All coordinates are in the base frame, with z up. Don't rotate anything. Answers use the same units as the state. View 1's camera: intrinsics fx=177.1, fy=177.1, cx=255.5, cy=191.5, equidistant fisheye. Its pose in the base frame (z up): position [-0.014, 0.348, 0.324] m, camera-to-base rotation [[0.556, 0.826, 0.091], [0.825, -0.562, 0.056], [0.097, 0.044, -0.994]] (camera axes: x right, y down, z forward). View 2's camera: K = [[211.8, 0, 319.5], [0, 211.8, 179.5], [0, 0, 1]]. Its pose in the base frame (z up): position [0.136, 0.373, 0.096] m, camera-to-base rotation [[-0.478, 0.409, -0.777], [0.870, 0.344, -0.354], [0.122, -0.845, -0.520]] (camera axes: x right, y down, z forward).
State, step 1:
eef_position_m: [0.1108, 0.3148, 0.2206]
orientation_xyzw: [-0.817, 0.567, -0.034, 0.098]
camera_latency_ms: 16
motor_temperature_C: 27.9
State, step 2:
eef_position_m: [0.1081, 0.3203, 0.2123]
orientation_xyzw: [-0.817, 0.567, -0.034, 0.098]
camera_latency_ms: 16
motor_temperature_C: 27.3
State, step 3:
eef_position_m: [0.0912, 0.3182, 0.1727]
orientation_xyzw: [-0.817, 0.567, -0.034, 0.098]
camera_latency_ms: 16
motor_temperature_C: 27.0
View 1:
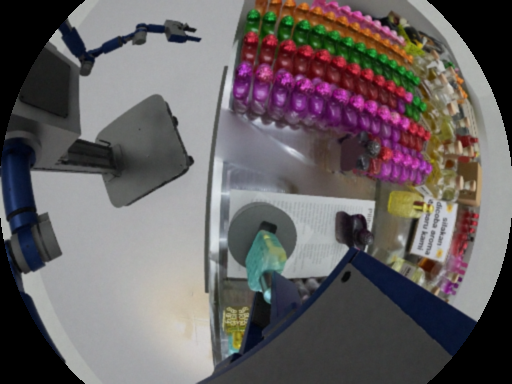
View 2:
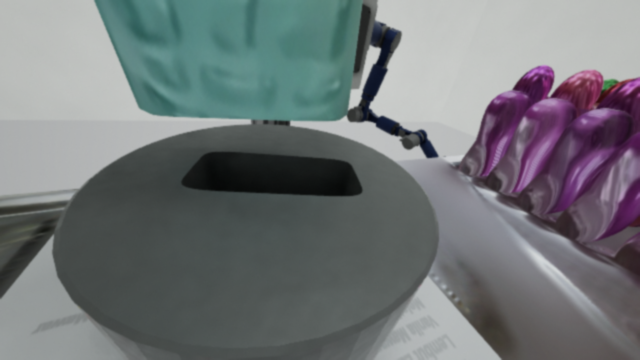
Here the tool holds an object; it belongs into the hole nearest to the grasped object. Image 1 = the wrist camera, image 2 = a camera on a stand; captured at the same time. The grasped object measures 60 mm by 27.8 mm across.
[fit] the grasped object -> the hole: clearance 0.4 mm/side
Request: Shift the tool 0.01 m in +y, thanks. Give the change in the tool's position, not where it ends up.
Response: [0.0000, 0.0100, 0.0000]
